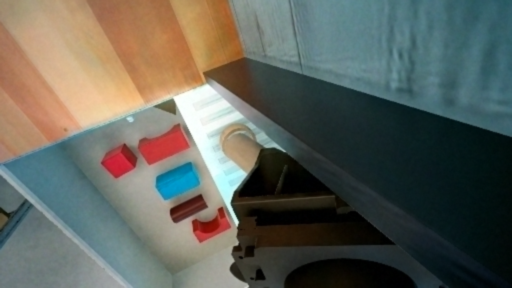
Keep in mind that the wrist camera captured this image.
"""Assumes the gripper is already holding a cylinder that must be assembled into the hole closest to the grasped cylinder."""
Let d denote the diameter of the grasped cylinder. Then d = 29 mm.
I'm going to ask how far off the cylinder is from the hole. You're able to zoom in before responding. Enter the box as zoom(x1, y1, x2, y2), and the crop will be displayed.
zoom(190, 90, 290, 190)
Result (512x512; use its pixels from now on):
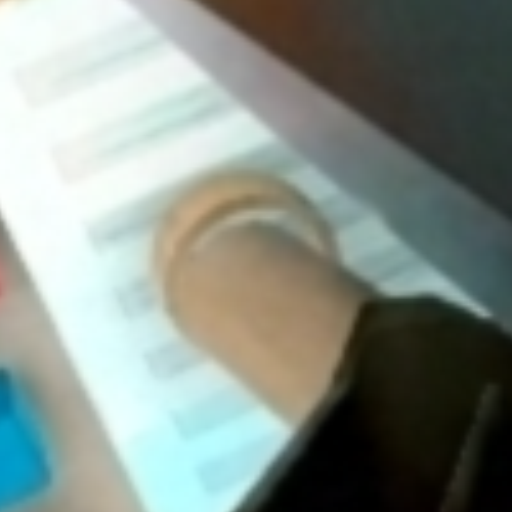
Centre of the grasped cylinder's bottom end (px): [244, 289]
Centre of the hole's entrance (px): [254, 279]
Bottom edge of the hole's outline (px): [257, 346]
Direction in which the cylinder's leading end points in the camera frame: [-0.52, -0.34, 0.78]
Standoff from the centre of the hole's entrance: 20 mm
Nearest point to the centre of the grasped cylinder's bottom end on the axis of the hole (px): [280, 319]
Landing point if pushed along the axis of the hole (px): [221, 250]
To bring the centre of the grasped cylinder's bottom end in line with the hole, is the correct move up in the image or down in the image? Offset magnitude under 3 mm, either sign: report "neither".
Down
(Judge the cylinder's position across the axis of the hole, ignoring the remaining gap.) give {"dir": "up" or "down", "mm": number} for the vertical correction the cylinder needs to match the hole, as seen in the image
{"dir": "down", "mm": 8}
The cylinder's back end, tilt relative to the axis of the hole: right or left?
Right
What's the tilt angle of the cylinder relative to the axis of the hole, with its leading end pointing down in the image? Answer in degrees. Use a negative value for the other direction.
2
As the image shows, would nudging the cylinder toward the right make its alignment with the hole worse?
No
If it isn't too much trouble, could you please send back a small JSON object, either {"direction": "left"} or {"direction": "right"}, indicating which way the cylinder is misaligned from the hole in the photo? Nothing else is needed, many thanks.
{"direction": "left"}
